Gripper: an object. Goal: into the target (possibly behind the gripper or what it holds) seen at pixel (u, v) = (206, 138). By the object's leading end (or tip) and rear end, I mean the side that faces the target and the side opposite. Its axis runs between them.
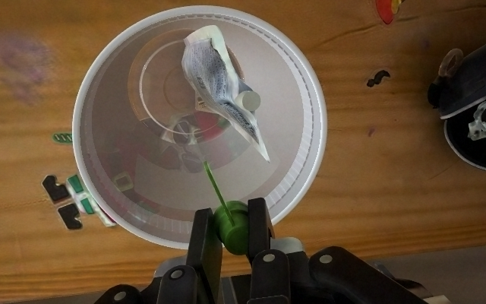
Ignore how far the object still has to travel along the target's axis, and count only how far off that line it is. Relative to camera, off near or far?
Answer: Far
